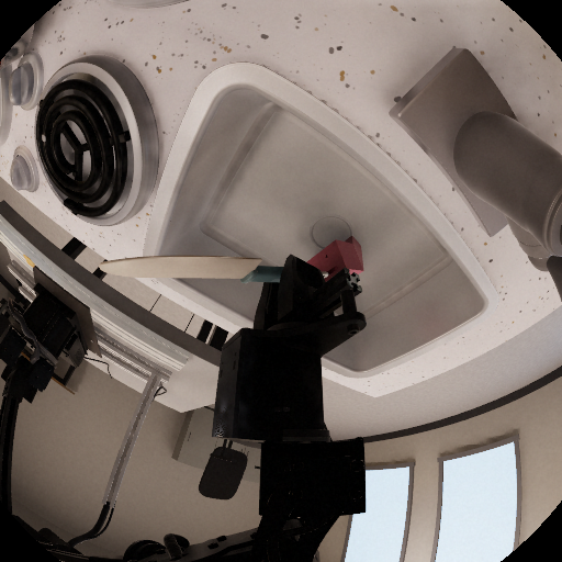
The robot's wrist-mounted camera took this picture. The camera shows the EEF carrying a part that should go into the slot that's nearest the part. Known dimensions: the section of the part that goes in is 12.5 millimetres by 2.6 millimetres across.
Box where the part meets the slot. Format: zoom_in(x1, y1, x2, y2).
zoom_in(280, 240, 390, 350)
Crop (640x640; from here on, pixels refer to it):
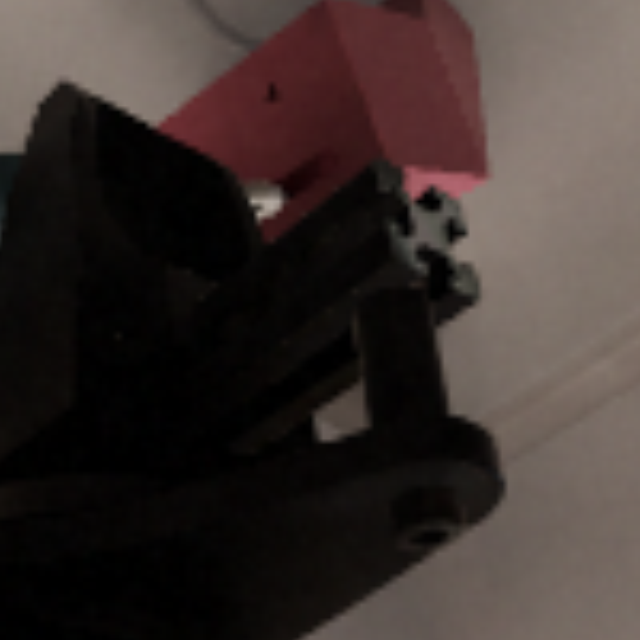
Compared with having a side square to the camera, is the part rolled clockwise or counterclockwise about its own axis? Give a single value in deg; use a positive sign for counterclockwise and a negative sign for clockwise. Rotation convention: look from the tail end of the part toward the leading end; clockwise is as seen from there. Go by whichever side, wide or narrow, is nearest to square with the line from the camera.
23
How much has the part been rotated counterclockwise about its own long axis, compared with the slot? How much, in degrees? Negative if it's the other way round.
-5
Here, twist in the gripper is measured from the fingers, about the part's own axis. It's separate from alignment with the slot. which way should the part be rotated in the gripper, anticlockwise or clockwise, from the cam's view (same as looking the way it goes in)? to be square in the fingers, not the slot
anticlockwise
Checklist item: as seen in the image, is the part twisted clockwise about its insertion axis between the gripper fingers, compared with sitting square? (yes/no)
Yes
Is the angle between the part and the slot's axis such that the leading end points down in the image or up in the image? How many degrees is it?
up, 1 degree
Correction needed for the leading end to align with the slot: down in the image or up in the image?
up
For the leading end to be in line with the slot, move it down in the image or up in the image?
up
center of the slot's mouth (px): (302, 178)
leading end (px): (267, 207)
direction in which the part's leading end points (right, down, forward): [0.78, 0.01, 0.63]
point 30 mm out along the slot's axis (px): (142, 162)
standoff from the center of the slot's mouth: 6 mm
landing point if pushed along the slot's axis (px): (299, 209)
